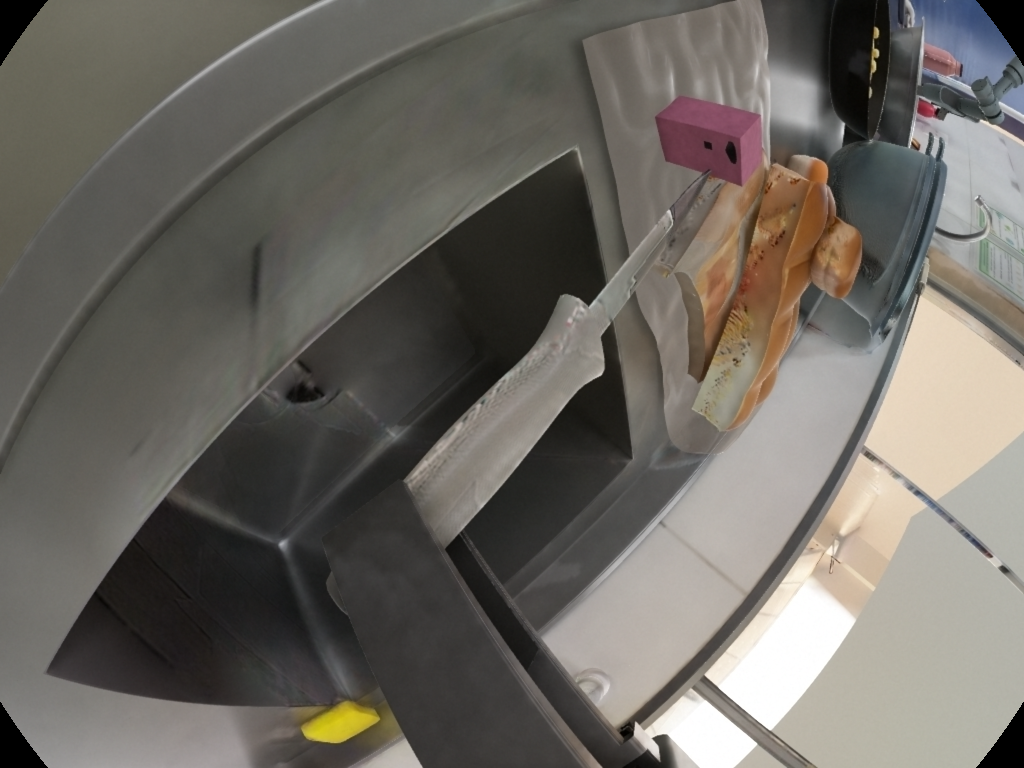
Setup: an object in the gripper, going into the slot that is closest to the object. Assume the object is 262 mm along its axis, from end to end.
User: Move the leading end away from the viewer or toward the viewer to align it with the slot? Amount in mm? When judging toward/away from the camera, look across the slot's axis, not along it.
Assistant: toward, 4 mm
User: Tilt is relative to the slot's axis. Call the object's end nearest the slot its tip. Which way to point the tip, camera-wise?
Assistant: Toward the camera.
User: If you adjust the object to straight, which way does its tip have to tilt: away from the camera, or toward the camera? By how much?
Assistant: Toward the camera, 15 degrees
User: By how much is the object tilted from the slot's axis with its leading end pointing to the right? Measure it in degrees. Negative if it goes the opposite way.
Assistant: -1
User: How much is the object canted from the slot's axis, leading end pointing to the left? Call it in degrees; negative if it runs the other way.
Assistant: +1
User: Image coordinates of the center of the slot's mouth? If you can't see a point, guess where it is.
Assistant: x=730, y=152
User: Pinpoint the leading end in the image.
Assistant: x=709, y=171
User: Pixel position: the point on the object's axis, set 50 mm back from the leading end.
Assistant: x=677, y=210
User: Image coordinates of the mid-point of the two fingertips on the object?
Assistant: x=398, y=534
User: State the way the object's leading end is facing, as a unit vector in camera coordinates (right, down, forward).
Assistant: [0.62, -0.71, 0.32]
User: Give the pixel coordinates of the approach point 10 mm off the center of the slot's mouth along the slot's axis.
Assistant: x=723, y=160
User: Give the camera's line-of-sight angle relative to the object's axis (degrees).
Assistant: 31°
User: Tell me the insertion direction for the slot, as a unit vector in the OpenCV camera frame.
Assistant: [0.67, -0.74, 0.06]
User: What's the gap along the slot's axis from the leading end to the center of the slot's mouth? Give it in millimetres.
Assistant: 20 mm
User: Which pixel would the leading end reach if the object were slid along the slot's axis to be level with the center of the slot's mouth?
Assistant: x=725, y=154
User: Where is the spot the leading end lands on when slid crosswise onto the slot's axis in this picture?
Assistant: x=715, y=169
